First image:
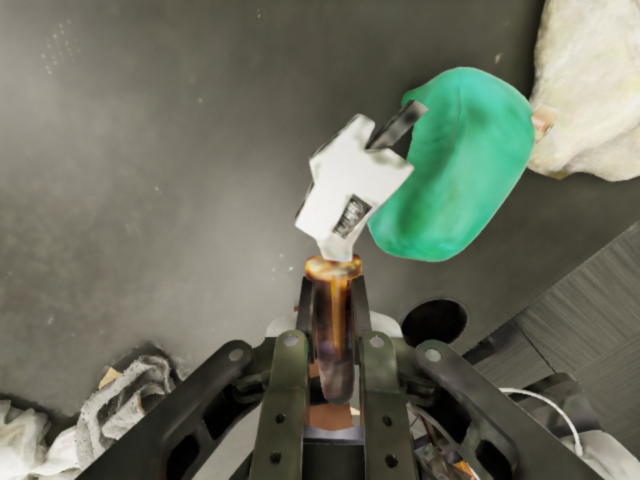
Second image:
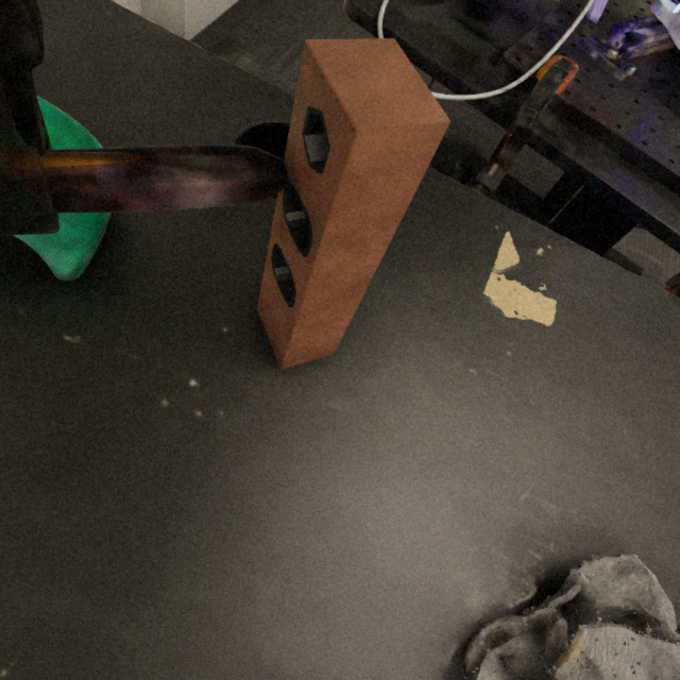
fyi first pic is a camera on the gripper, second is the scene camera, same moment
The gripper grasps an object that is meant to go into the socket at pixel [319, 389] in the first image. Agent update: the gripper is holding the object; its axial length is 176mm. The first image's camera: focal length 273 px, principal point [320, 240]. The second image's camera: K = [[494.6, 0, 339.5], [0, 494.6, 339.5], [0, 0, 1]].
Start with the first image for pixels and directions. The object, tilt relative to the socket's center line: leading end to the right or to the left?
Left
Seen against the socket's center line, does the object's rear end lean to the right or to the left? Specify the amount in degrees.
Right, 6°
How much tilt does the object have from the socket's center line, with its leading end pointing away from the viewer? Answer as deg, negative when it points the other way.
+2
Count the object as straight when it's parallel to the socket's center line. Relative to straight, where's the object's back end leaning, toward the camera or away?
It's leaning toward the camera.
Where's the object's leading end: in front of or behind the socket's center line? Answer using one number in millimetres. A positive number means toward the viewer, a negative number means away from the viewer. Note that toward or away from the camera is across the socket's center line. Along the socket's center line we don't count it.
+12.5
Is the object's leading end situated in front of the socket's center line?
Yes
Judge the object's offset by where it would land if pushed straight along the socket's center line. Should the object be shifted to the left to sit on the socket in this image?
Yes
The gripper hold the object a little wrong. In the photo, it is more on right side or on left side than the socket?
Right side
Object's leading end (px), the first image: [339, 399]
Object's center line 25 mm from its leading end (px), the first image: [338, 374]
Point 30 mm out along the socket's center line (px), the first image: [312, 360]
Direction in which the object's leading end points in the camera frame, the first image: [0.05, 0.89, 0.46]
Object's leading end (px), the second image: [283, 173]
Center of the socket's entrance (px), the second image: [296, 219]
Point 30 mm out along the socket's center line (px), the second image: [219, 232]
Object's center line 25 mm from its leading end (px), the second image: [214, 174]
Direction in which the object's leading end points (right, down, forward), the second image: [0.92, -0.14, 0.36]
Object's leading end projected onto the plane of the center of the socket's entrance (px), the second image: [289, 172]
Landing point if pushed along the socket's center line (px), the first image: [339, 402]
